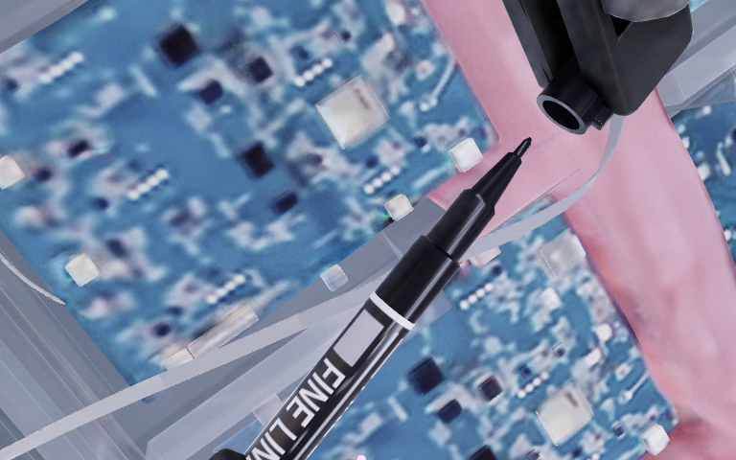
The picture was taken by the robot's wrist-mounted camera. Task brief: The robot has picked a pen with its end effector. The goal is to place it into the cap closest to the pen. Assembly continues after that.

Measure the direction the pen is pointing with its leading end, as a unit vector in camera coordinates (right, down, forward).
[0.62, -0.78, -0.04]
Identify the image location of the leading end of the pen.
[530, 138]
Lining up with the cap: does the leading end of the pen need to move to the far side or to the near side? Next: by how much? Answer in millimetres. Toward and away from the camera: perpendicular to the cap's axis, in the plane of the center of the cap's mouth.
0 mm
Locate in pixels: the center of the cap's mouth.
[561, 114]
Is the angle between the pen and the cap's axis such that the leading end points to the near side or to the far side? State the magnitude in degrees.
8.3° to the near side
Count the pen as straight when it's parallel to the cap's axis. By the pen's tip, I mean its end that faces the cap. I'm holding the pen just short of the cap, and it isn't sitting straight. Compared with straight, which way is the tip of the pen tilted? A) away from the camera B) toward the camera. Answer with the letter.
B
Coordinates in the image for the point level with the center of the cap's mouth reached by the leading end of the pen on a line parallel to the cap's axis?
[553, 109]
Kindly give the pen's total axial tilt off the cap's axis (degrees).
8.3
